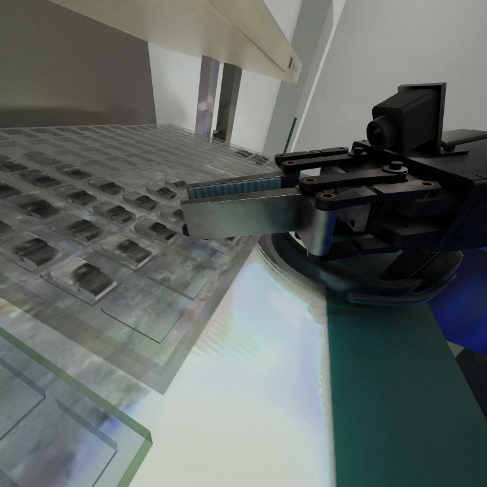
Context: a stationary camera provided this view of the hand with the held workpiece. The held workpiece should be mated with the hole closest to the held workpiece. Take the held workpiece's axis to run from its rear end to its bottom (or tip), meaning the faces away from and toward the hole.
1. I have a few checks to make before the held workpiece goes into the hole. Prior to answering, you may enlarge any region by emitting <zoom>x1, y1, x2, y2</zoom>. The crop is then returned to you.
<zoom>150, 190, 260, 300</zoom>
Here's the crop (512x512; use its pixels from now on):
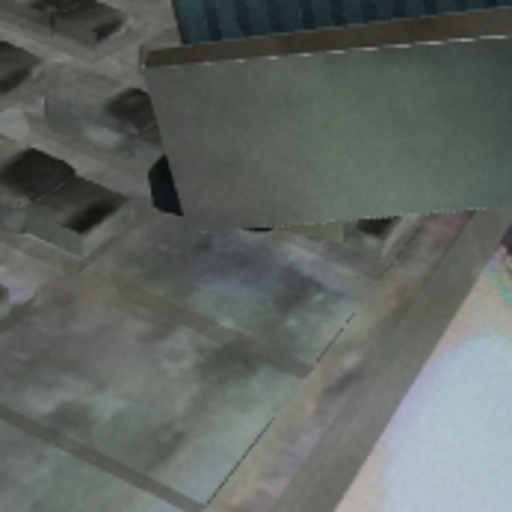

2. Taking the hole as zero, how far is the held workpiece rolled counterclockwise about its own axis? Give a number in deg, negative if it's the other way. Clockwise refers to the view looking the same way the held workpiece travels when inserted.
5

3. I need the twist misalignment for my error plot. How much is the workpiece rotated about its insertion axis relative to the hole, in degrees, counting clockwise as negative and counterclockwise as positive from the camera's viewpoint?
5°

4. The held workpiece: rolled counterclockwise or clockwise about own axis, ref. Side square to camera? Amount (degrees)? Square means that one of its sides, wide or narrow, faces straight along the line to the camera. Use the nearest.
clockwise, 27°

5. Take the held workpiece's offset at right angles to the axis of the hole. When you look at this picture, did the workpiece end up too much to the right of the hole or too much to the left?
right

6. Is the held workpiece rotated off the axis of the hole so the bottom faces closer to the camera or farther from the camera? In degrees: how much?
closer, 1°

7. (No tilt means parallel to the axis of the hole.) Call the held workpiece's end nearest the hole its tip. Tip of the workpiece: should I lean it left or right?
Left.

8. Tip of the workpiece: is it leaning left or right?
Right.
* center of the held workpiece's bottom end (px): (264, 207)
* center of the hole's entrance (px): (241, 281)
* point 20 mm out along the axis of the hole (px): (256, 171)
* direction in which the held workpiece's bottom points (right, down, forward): [-0.05, 0.80, 0.60]
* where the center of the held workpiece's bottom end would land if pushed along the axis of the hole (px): (253, 281)
